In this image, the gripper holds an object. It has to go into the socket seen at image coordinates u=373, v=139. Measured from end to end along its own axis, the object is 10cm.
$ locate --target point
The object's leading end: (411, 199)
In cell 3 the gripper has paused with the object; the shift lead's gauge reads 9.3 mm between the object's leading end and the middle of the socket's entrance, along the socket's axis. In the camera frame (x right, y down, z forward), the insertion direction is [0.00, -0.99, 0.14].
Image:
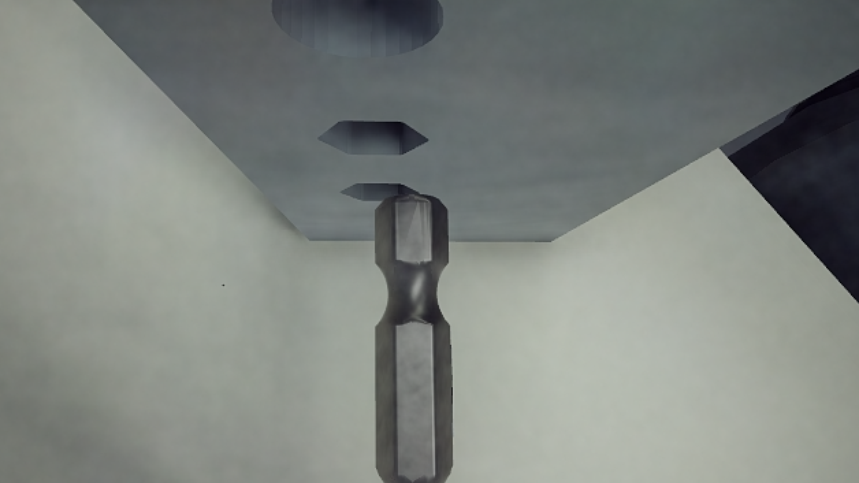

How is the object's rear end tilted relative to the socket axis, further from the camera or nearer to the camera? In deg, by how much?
0°
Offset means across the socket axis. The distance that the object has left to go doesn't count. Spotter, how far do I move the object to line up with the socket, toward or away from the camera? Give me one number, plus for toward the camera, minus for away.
-9.9 mm
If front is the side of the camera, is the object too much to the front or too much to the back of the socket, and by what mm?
Too much to the front, 9.9 mm.
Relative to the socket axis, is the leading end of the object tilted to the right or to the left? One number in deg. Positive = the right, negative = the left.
-1
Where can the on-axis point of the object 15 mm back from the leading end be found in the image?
(413, 356)
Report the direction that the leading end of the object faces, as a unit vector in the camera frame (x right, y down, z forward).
[-0.02, -0.99, 0.15]
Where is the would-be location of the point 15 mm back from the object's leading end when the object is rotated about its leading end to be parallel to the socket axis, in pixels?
(411, 356)
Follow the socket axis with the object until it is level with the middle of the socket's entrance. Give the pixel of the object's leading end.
(411, 108)
